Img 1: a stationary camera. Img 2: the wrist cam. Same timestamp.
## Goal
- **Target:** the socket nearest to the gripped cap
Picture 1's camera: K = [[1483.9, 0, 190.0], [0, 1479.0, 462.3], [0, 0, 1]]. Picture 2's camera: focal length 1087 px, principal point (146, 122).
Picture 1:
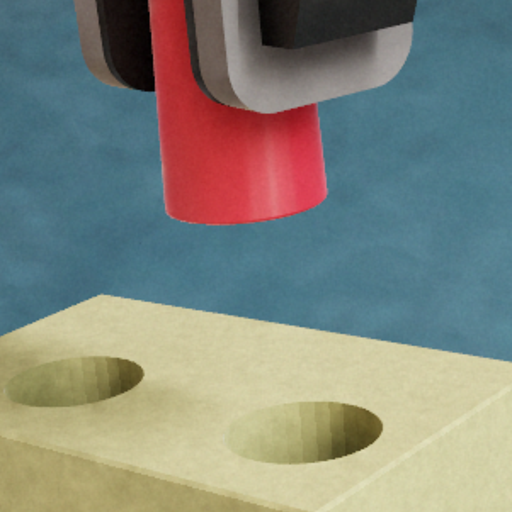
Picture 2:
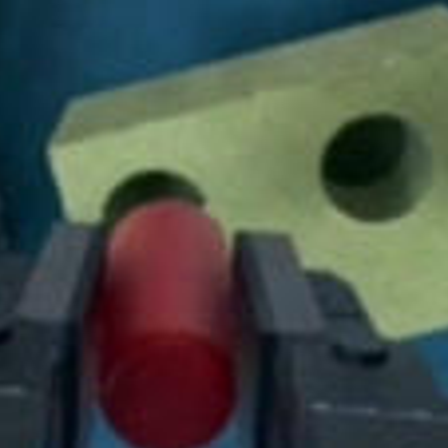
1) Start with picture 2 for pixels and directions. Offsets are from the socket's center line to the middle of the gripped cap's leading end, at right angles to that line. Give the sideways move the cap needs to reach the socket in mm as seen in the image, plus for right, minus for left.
-2.1 mm

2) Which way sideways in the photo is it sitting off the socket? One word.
right

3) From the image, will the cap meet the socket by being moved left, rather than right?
Yes

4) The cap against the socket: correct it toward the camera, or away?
away

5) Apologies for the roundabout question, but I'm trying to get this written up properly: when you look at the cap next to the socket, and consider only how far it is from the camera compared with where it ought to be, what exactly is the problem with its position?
It's too close to the camera
